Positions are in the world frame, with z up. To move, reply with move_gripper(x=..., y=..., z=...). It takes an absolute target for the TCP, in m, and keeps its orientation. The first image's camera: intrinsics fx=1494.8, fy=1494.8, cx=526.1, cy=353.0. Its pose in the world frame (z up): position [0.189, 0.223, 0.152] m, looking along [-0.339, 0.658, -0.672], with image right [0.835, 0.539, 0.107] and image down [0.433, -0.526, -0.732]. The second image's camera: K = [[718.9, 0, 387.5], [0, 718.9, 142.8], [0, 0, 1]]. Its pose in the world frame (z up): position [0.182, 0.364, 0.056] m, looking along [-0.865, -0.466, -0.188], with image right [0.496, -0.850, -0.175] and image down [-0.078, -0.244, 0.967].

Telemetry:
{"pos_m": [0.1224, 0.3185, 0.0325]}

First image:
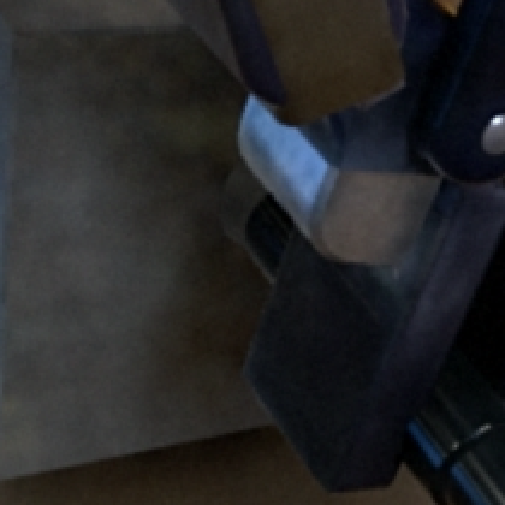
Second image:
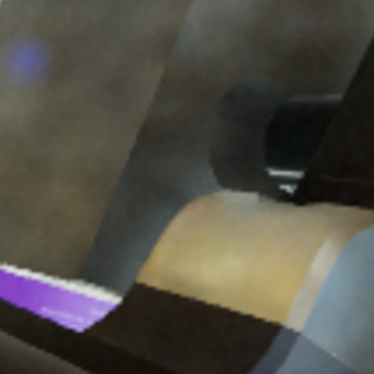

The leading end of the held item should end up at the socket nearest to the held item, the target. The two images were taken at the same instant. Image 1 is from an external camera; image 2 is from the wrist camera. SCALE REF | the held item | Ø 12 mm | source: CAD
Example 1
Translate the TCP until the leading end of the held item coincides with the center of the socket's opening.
move_gripper(x=0.1185, y=0.3220, z=0.0326)
